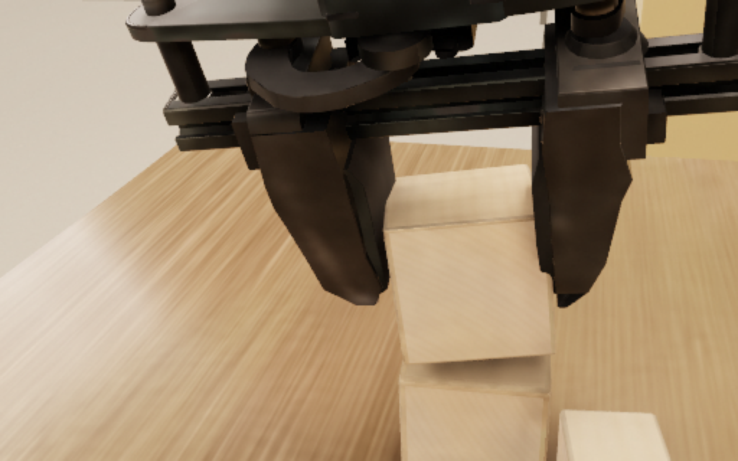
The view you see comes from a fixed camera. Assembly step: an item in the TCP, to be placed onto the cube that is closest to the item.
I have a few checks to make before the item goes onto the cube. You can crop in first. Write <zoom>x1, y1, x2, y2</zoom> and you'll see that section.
<zoom>340, 170, 620, 450</zoom>
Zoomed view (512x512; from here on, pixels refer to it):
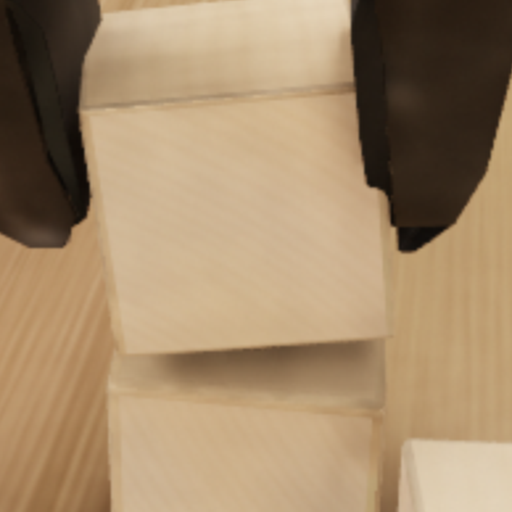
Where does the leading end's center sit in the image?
(244, 279)
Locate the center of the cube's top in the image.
(251, 318)
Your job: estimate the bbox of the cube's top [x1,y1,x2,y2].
[101, 242, 388, 409]
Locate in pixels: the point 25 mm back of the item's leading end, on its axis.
(226, 85)
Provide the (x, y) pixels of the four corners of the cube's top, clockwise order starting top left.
(136, 242), (384, 258), (388, 409), (101, 385)
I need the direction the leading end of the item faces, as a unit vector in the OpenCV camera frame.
[0.13, 0.91, 0.40]
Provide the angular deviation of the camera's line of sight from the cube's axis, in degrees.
54°
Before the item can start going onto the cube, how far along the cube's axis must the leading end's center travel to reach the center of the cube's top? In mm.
5 mm
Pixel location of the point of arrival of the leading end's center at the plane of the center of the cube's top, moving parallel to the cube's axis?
(243, 317)
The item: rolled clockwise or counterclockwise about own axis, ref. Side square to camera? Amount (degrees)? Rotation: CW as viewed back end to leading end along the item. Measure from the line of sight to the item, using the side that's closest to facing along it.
Counterclockwise, 1°
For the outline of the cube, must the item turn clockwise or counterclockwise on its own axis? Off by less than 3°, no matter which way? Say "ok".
Clockwise
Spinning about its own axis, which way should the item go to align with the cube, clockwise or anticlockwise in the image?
It should go clockwise.
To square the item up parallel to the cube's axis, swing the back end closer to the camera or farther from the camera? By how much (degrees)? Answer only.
Closer, 3°
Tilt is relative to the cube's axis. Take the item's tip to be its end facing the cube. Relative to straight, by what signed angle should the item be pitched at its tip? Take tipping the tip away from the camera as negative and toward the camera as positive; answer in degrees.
-3°
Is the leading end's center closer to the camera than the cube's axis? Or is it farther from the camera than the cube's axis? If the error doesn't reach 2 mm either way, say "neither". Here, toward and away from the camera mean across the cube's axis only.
neither
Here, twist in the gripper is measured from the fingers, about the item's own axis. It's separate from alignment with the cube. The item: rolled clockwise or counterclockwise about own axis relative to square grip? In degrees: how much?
Counterclockwise, 9°
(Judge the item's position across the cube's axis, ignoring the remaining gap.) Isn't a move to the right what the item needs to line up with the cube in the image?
Yes
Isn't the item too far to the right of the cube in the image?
No
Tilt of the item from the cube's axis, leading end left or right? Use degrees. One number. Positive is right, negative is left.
6
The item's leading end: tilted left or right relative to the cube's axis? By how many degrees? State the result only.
Right, 6°
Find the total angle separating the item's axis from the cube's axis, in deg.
6°
